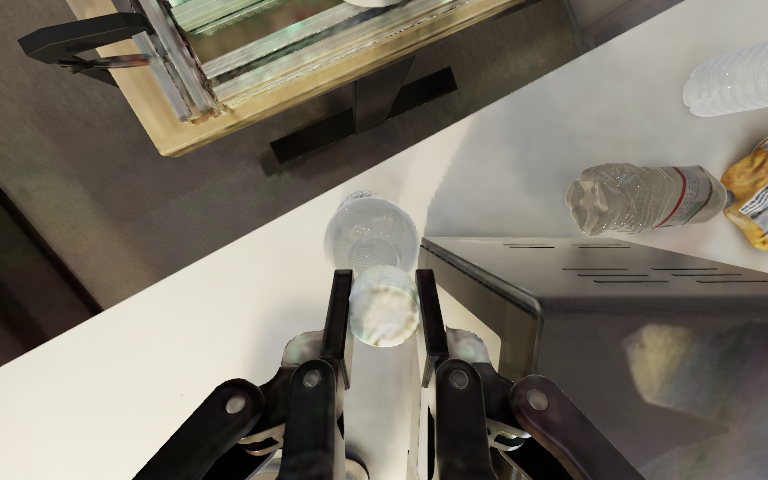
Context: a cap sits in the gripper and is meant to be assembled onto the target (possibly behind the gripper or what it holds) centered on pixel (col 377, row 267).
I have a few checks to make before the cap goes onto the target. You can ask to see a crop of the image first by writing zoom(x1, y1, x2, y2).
zoom(290, 210, 420, 340)
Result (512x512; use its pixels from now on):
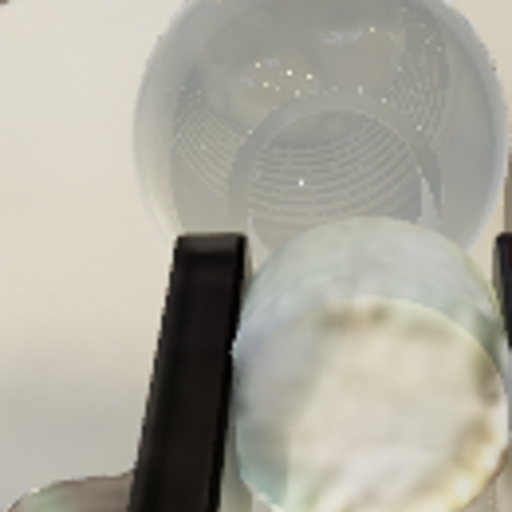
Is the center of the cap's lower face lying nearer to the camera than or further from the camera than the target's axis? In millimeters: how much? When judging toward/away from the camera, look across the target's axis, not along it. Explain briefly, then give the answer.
Leading end at (369, 343), target at (343, 225)
Gap along the axis ≈ 33.9 mm
Pushed straight on, it lands at (343, 240)
Its miss has a component of 14.7 px further from the camera
Scale that way ≈ 7.52 px/mm
Offset = 14.7 / 7.52 = 2.0 mm
Answer: further, 2.0 mm
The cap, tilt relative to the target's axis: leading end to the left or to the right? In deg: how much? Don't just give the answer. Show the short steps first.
Leading end at (369, 343)
10 mm back along its center line: (370, 396)
If it were straight, that would be at (380, 385)
The difference has a component of 12.2 px to the left
At about 11.0 px/mm, that's 12.2 / 11.0 = 1.1 mm
Its tail end leans asin(1.1 / 10) = 6° that way, so its leading end points to the right
Answer: right, 6°
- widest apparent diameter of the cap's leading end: 273 px
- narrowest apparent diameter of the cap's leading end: 243 px
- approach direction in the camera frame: [-0.10, -0.20, 0.97]
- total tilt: 8°
